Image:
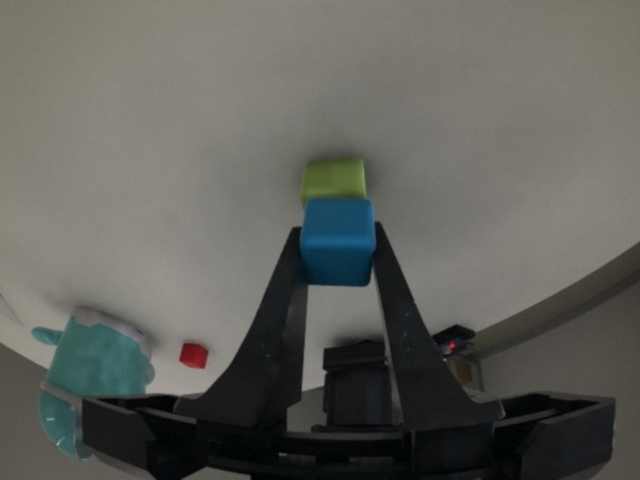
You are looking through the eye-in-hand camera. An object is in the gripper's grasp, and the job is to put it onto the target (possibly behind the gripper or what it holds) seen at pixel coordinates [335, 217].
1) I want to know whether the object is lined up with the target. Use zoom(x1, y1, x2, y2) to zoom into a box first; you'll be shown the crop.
zoom(250, 160, 400, 310)
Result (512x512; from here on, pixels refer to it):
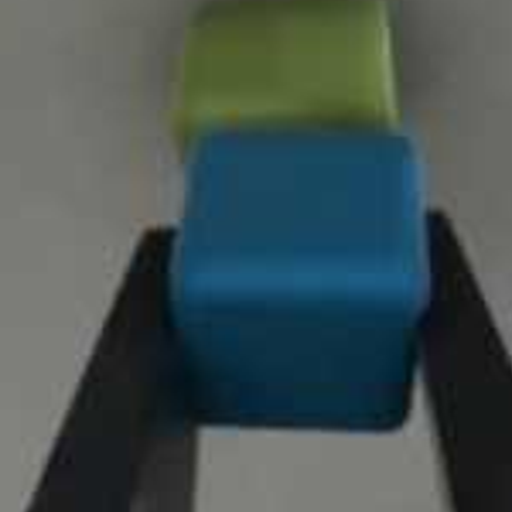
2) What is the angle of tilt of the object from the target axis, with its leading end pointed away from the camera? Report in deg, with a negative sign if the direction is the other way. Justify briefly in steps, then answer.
If it were straight, the object would be seen about 46° from end-on
It's seen about 41° from end-on
Its tail end leans 46 - 41 = 5° towards the camera, so its leading end points away from the camera
Answer: 5
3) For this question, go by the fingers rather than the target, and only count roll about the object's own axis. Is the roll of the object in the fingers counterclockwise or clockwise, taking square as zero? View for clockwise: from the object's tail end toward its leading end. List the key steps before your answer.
Across its leading end, its midline runs from (201, 202) to (408, 208)
Square in the fingers, that would run from (202, 212) to (408, 198)
So it's rolled about 7° clockwise
Answer: clockwise
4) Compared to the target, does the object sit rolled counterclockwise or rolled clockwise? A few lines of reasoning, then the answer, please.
Across its leading end, its midline runs from (201, 202) to (408, 208)
Matched to the target, that would run from (203, 213) to (408, 197)
So it's rolled about 8° clockwise
Answer: clockwise
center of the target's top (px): (290, 195)
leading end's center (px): (304, 205)
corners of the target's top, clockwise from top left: (168, 129), (384, 111), (398, 254), (209, 266)
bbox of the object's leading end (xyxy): [195, 120, 416, 280]
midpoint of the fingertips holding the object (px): (279, 236)
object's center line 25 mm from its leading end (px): (297, 357)
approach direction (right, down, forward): [0.07, -0.76, 0.65]
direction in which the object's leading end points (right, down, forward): [0.07, -0.70, 0.71]
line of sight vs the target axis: 45°
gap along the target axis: 1.2 mm
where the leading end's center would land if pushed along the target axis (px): (304, 198)
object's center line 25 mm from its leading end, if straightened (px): (298, 370)
